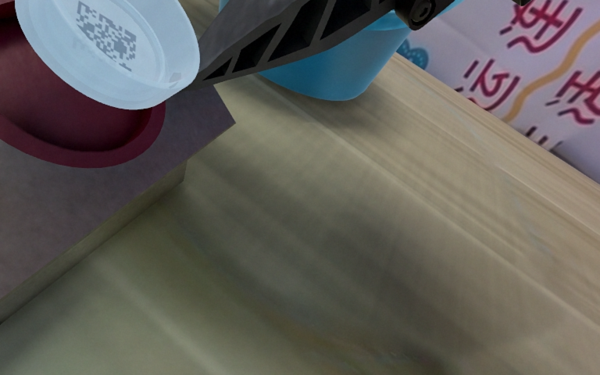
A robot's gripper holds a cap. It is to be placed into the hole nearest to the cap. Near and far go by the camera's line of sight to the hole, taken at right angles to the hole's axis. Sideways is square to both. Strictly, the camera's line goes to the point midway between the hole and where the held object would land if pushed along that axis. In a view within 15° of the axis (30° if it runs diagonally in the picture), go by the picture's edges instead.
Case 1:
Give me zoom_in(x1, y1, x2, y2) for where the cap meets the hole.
zoom_in(0, 0, 260, 260)
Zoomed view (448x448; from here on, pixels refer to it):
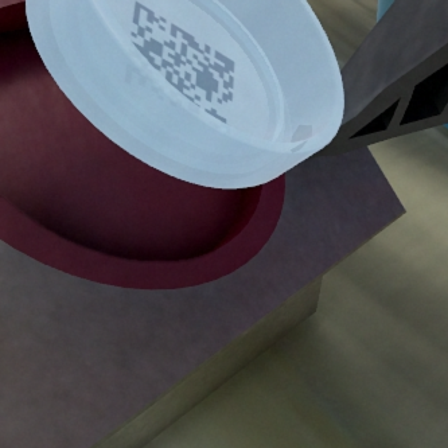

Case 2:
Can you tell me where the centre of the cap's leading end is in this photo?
(181,75)

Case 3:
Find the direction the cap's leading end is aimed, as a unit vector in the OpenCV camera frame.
[-0.83, 0.27, 0.49]

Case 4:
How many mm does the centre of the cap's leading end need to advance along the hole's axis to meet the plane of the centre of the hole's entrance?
11.0 mm

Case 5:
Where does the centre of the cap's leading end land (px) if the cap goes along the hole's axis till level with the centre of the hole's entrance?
(149,109)

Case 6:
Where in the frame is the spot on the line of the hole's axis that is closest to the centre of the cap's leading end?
(167,102)

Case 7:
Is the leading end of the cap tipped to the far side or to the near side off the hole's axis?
Near side

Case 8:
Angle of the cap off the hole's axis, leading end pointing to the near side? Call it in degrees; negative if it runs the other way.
8

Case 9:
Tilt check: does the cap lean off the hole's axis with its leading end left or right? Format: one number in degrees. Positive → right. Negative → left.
-1

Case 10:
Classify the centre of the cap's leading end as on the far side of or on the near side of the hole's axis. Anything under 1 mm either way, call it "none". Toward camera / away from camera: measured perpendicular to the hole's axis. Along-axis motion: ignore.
Far side

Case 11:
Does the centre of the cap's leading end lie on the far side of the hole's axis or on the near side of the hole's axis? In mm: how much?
Far side, 4.7 mm
